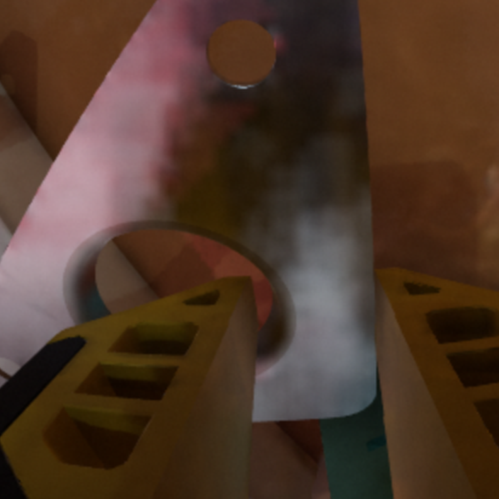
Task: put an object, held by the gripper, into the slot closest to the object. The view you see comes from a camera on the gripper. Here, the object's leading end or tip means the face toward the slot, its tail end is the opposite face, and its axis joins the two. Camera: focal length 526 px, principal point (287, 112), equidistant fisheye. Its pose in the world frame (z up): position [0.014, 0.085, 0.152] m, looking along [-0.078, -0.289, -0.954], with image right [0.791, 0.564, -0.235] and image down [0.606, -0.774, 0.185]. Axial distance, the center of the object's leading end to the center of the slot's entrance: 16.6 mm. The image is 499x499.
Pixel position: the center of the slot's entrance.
(415, 424)
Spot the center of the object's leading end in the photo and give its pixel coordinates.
(364, 405)
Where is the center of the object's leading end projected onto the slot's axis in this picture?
(374, 409)
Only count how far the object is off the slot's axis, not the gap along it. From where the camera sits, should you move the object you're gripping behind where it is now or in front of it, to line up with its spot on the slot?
In front
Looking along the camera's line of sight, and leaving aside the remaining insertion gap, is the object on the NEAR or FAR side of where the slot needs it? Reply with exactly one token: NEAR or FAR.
FAR
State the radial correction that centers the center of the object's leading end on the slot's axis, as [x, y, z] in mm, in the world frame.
[1.4, 2.0, 1.9]
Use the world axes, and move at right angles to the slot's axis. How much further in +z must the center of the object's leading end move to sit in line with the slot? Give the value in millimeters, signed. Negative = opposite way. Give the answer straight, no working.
1.9
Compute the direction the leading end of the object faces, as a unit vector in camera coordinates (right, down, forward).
[0.79, 0.57, 0.24]
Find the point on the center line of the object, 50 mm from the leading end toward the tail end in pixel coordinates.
(165, 307)
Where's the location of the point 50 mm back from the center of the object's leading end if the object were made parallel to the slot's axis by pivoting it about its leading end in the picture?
(180, 322)
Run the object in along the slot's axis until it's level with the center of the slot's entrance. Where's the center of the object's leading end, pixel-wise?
(405, 420)
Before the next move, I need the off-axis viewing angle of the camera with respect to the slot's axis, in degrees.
35°
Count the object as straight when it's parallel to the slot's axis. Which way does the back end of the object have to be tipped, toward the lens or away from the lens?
Toward the lens
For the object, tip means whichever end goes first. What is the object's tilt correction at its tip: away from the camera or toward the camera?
The tip needs 12° away from the camera.
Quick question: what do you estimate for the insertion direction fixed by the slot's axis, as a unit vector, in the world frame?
[0.87, -0.19, -0.45]
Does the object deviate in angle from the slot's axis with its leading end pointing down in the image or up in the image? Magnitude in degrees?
Down, 1°
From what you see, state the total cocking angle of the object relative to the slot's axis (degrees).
12°
